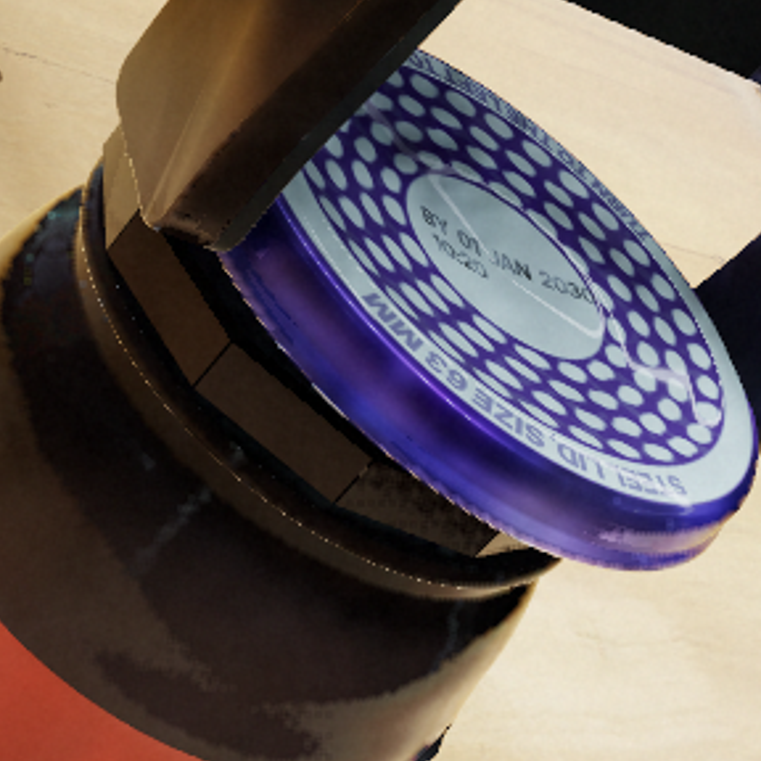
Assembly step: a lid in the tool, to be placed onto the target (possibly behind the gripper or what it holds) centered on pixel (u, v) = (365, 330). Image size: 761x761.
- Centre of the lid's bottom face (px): [472, 302]
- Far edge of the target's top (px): [454, 237]
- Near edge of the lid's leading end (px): [359, 435]
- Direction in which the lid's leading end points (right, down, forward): [-0.66, 0.64, 0.38]
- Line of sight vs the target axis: 61°
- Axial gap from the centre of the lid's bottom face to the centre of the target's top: 10.9 mm
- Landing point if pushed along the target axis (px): [407, 373]
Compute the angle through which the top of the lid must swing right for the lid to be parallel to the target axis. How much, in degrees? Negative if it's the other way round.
-1
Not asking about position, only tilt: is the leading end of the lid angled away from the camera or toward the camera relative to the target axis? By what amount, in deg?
1° toward
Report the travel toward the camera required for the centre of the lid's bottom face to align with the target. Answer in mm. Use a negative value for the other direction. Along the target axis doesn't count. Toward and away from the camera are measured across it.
-0.9
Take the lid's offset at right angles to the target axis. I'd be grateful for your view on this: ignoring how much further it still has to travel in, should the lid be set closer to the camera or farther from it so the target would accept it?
farther
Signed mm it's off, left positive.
-6.0 mm
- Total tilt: 1°
